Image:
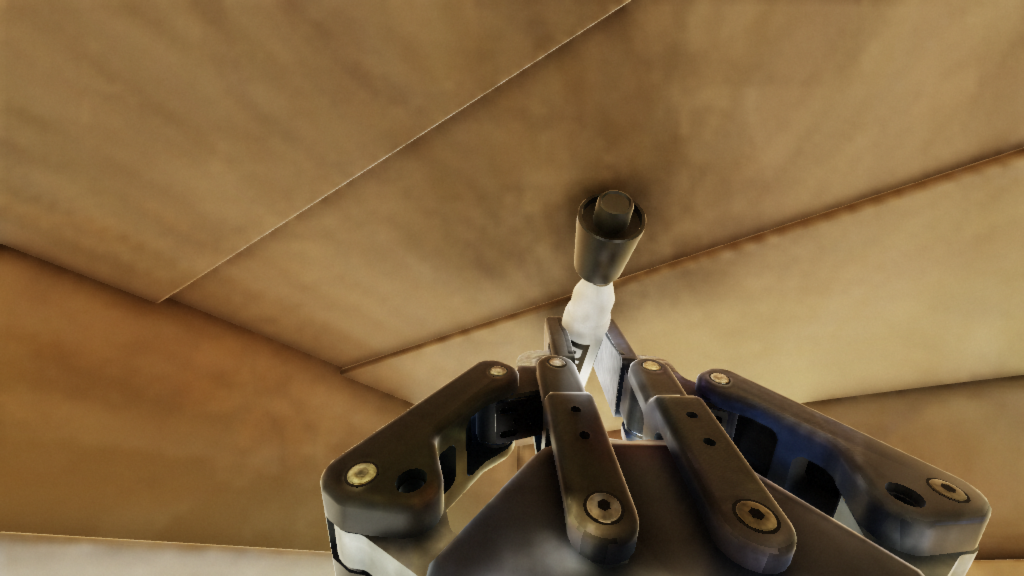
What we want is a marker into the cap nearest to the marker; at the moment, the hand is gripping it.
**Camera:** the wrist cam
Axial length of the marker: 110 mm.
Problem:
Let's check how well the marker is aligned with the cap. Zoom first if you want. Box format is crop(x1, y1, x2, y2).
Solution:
crop(530, 240, 670, 380)
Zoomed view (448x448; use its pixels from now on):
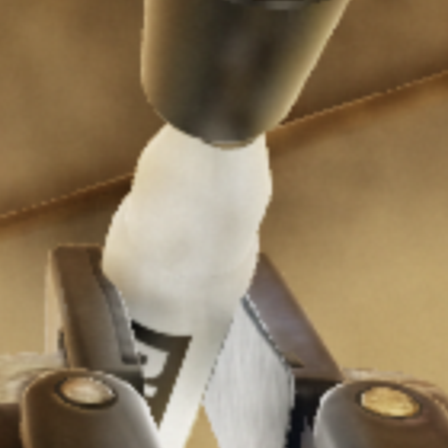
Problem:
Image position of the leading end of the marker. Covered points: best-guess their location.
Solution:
[223, 118]
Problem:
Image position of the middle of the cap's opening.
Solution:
[217, 81]
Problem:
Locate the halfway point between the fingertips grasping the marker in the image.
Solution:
[153, 320]
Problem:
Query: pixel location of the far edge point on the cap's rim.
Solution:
[232, 28]
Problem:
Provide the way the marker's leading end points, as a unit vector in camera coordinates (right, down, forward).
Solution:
[0.04, -0.62, -0.78]
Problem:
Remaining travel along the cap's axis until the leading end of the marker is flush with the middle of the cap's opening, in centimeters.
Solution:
0.3 cm
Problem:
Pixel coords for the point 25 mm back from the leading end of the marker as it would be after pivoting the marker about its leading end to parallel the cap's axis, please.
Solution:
[185, 243]
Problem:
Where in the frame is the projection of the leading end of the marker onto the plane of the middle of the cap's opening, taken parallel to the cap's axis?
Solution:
[229, 98]
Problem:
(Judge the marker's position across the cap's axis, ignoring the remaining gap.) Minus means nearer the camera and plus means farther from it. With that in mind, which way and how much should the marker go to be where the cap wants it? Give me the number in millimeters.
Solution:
+2 mm
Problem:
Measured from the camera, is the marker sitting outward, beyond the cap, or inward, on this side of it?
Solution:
Inward
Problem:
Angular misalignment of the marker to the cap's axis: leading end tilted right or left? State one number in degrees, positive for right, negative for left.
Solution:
0.6
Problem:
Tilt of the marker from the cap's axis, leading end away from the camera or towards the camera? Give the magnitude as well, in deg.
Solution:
4.3° away
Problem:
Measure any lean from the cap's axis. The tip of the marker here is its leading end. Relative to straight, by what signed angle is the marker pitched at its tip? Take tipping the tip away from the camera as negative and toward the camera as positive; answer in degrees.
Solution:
-4.3°
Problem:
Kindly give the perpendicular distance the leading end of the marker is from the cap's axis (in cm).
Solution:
0.2
